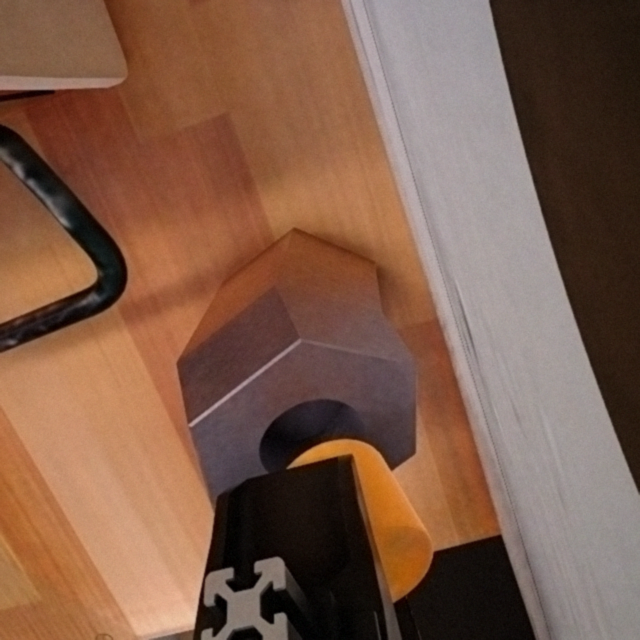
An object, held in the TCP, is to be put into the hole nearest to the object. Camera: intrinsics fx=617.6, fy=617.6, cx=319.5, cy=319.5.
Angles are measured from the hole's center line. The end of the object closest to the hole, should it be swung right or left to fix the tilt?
It should be swung right.
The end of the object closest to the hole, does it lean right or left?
It leans left.
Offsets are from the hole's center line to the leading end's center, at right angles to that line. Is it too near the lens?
Yes
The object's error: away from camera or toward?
Toward the camera.
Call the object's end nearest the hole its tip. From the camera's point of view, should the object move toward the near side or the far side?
Toward the far side.
